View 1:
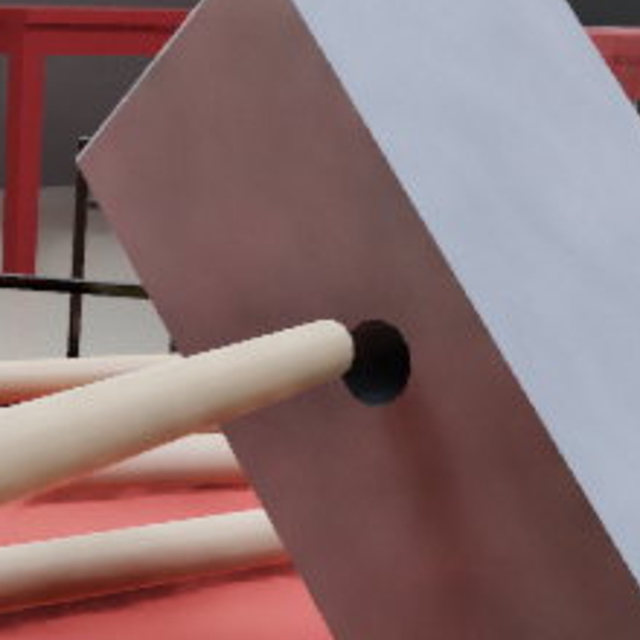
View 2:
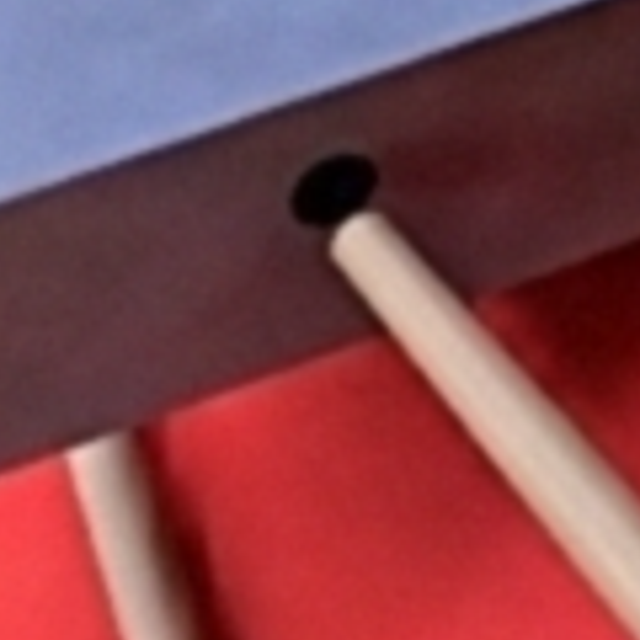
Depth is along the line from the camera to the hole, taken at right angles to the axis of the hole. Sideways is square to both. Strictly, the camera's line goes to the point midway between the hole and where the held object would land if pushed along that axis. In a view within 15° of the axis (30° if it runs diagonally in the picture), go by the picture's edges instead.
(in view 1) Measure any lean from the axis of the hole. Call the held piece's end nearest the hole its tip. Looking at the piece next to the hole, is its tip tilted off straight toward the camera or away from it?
Its tip is tilted off away from the camera.
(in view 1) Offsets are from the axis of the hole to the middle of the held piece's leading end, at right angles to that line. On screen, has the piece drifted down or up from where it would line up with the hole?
Up
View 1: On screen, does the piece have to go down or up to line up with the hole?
Down
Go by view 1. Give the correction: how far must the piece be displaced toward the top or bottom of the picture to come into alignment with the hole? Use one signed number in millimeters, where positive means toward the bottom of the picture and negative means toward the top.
+1.6 mm
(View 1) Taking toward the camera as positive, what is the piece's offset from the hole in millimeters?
1.1 mm
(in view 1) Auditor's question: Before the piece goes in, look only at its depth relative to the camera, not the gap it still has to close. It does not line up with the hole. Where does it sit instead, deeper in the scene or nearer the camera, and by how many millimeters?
Nearer the camera, 1.1 mm
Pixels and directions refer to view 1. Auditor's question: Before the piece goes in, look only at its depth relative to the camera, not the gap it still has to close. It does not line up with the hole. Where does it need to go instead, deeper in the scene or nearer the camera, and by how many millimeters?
Deeper in the scene, 1.1 mm
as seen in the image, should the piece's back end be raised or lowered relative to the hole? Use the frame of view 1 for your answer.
it should be raised.
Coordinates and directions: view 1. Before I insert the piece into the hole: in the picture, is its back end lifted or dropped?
Dropped
